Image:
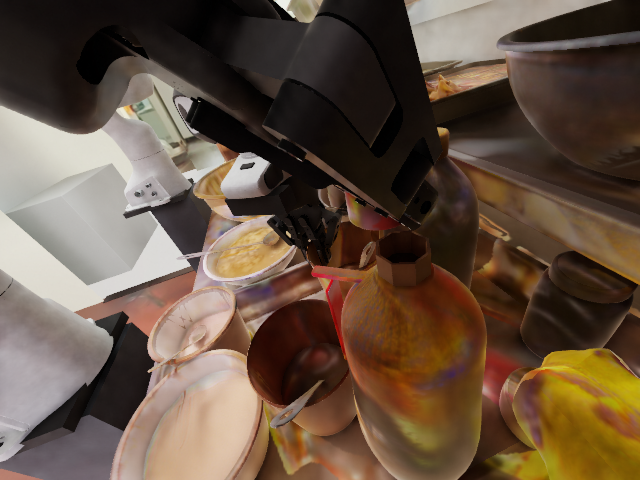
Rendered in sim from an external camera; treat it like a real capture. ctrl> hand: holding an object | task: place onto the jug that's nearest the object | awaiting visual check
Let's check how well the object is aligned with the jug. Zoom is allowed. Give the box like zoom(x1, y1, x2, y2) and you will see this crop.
zoom(300, 120, 470, 290)
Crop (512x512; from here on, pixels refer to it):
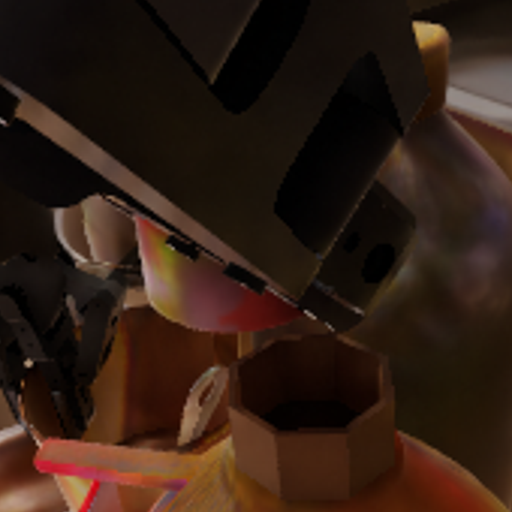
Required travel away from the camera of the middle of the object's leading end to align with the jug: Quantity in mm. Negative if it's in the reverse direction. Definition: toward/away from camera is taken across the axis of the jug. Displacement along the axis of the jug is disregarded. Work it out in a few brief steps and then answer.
Leading end at (240, 282), jug at (307, 380)
Gap along the axis ≈ 13.0 mm
Pushed straight on, it lands at (247, 336)
Its miss has a component of 49.2 px farther from the camera
Scale that way ≈ 3.22 px/mm
Offset = 49.2 / 3.22 = 15.3 mm
Final answer: -15.3
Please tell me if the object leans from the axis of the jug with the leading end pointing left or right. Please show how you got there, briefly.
Leading end at (240, 282)
10 mm back along its center line: (237, 236)
If it were straight, that would be at (235, 236)
The difference has a component of 2.0 px right
At about 5.61 px/mm, that's 2.0 / 5.61 = 0.4 mm
Its top leans asin(0.4 / 10) = 2° that way, so its leading end points left
Final answer: Left
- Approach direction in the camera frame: [0.24, 0.78, 0.58]
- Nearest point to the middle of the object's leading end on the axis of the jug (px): (303, 322)
